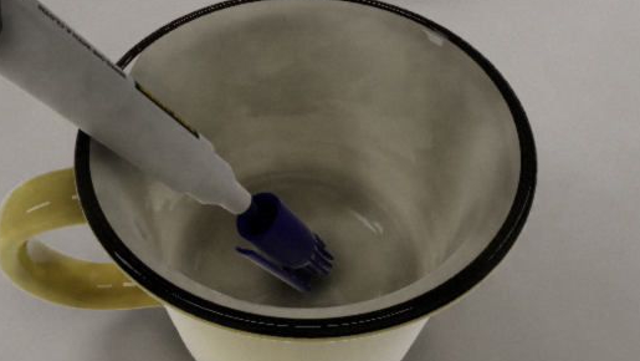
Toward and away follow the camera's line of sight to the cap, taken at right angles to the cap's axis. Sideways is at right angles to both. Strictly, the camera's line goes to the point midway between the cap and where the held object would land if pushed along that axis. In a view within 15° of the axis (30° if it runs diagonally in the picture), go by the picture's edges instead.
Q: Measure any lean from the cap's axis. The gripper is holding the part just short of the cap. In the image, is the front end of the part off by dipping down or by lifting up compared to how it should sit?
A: up

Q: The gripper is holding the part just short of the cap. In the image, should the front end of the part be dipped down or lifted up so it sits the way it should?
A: down
